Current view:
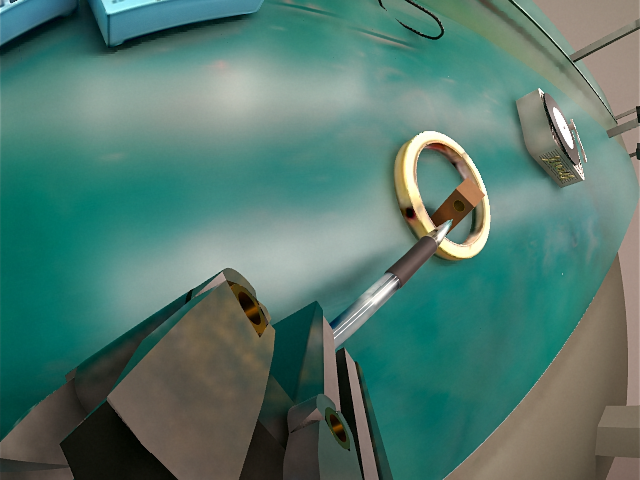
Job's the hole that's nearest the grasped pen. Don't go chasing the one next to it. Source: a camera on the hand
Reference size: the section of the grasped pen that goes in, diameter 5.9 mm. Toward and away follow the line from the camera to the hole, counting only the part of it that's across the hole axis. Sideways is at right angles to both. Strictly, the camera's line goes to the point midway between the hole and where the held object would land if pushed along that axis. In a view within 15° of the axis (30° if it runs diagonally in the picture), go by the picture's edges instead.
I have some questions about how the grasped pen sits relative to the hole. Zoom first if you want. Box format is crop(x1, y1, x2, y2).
crop(400, 160, 500, 260)
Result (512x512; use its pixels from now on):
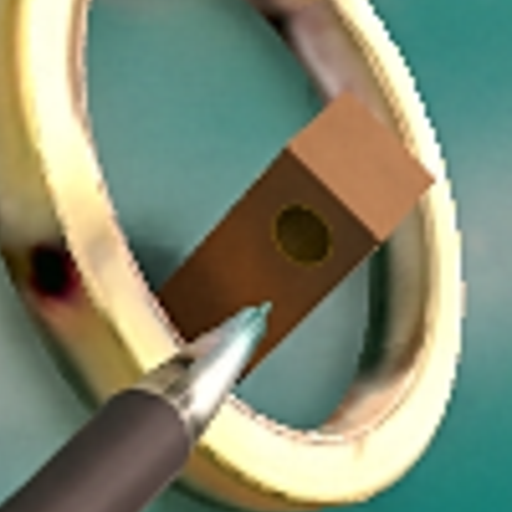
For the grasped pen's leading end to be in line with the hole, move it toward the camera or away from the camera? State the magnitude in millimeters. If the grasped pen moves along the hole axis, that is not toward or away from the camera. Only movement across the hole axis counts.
away, 8.3 mm
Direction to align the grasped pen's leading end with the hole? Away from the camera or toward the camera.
away
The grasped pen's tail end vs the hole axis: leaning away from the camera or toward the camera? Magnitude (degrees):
toward, 1 deg
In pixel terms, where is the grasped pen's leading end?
(269, 305)
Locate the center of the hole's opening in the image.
(302, 235)
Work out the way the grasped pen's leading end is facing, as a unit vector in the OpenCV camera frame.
[0.70, -0.48, 0.53]
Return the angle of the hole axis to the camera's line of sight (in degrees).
36 deg
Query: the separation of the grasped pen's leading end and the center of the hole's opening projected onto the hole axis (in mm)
24.3 mm
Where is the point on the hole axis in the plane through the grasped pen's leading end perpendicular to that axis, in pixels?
(208, 329)
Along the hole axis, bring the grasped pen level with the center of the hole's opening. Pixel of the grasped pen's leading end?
(359, 210)
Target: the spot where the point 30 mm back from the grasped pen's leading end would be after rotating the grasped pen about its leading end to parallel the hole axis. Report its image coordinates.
(124, 452)
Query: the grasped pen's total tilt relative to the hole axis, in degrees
1 deg
